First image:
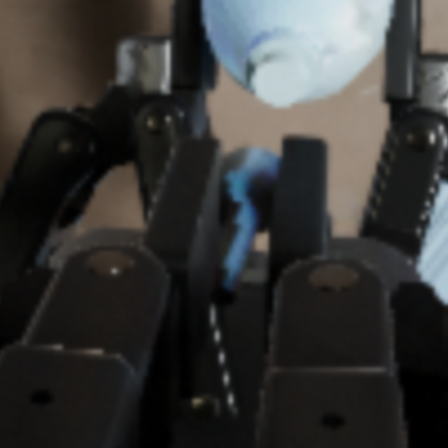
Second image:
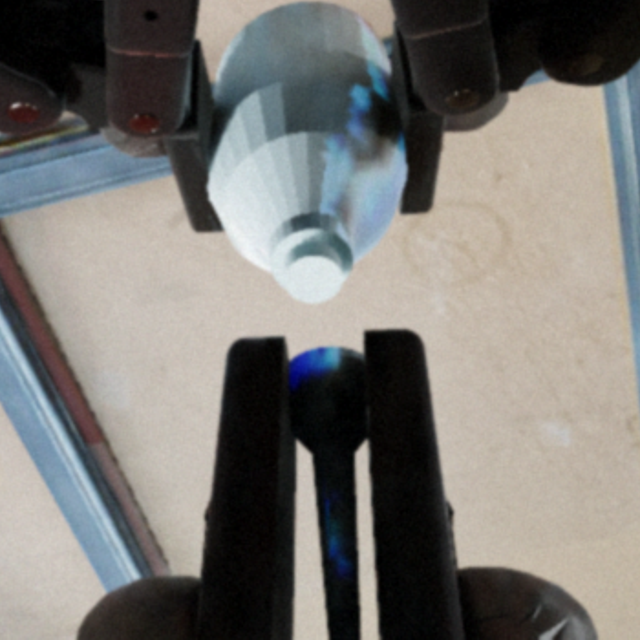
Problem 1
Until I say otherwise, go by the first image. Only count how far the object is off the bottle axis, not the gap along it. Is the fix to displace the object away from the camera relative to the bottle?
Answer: No
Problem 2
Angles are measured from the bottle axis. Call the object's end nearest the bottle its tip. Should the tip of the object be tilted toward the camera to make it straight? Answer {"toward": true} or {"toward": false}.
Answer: {"toward": true}
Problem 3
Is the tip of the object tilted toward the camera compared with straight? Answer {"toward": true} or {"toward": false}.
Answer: {"toward": false}
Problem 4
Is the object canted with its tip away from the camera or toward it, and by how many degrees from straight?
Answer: Tip away from the camera, 8°
